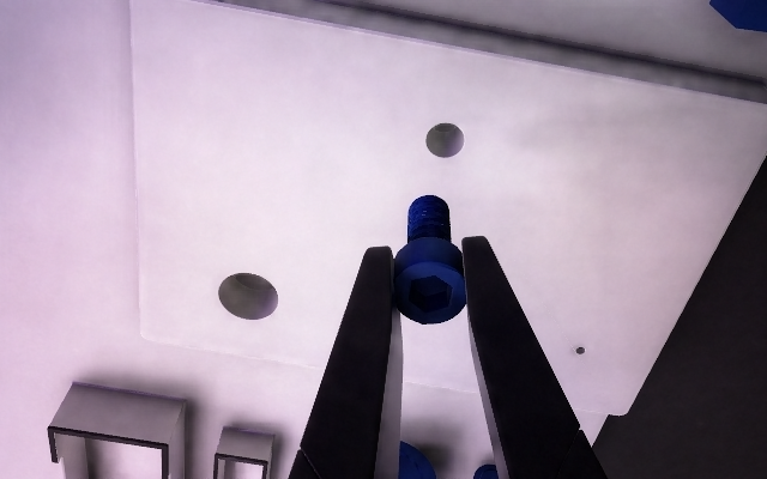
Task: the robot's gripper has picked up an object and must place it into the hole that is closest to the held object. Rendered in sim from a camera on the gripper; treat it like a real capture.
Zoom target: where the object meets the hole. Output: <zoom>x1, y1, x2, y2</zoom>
<zoom>220, 30, 570, 380</zoom>
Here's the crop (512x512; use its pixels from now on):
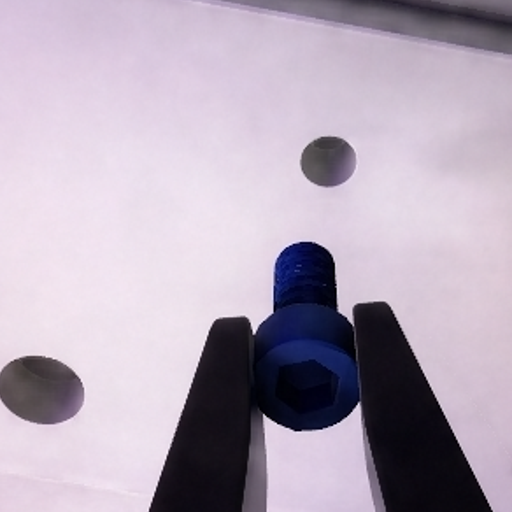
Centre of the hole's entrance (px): (328, 162)
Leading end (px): (304, 266)
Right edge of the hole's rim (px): (356, 161)
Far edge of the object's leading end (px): (305, 292)
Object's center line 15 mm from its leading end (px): (305, 324)
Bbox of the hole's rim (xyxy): [301, 137, 356, 186]
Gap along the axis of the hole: 35.7 mm
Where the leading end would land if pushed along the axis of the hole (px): (304, 148)

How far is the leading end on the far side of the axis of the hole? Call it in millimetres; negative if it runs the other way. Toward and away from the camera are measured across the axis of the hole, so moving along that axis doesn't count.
-2.5

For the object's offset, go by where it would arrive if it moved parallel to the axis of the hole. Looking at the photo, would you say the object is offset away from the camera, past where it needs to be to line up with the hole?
No

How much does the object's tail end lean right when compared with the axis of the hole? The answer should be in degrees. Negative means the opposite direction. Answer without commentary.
+0.6

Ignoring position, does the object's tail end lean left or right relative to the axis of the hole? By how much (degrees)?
0.6° right

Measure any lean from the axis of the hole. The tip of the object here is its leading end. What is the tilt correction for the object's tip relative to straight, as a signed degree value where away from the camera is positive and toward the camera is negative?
-4.1°

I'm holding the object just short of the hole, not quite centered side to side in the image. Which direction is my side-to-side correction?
Rightward.

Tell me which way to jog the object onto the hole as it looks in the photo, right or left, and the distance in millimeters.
Right, 3.8 millimeters
